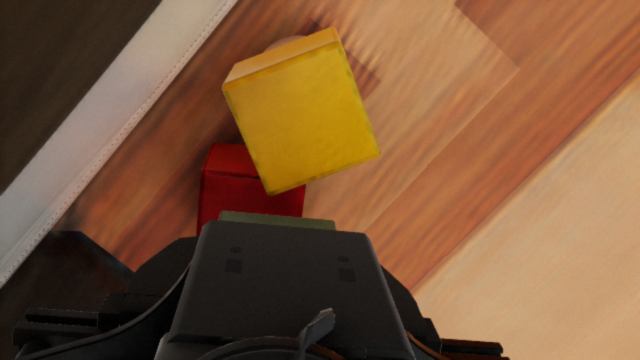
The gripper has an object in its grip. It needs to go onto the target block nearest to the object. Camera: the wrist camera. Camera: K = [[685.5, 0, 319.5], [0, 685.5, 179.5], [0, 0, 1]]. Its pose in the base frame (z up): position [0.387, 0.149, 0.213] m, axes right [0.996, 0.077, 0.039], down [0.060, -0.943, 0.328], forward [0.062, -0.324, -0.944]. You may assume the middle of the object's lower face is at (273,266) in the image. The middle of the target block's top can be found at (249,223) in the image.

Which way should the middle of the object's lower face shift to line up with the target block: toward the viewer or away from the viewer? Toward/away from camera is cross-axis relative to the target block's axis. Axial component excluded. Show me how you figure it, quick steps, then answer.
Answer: Leading end at (273,266), target block at (249,223)
Gap along the axis ≈ 22.3 mm
Pushed straight on, it lands at (275,232)
Its miss has a component of 6.0 px away from the viewer
Scale that way ≈ 3.19 px/mm
Offset = 6.0 / 3.19 = 1.9 mm
Answer: toward

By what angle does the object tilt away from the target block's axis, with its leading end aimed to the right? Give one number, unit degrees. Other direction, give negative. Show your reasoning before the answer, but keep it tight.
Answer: Leading end at (273,266)
10 mm back along its center line: (272,284)
If it were straight, that would be at (272,284)
The difference has a component of 0.3 px to the right
At about 4.09 px/mm, that's 0.3 / 4.09 = 0.1 mm
Its tail end leans asin(0.1 / 10) = 1° that way, so its leading end points to the left
Answer: -1

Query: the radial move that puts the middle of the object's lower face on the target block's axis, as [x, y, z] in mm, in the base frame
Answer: [-7.6, 2.2, 0.0]

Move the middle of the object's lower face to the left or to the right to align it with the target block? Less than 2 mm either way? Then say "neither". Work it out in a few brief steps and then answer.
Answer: Leading end at (273,266), target block at (249,223)
Gap along the axis ≈ 22.3 mm
Pushed straight on, it lands at (275,232)
Its miss has a component of 26.7 px to the right
Scale that way ≈ 3.47 px/mm
Offset = 26.7 / 3.47 = 7.7 mm
Answer: left

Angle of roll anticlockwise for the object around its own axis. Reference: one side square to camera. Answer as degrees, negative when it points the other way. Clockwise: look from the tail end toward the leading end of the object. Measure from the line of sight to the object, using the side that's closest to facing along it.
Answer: -3

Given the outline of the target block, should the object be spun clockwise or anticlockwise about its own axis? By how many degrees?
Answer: 0 degrees

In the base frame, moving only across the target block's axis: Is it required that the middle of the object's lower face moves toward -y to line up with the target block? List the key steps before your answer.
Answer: Move to the right ≈ -7.7 mm, along [1.00, -0.05, 0.00]
Move away from the viewer ≈ -1.9 mm, along [-0.05, -1.00, 0.00]
y: -7.7 × -0.05 + -1.9 × -1.0 = 2.3 mm
Answer: no

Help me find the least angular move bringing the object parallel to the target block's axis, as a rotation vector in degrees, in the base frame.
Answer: [0, 0, 0]

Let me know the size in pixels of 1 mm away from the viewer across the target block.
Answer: 3.2

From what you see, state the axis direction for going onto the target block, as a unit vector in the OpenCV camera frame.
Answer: [-0.04, -0.33, 0.94]

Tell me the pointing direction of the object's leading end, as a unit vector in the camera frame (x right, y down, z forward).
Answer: [-0.04, -0.33, 0.94]

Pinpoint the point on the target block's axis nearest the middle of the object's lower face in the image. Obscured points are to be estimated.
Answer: (244,257)
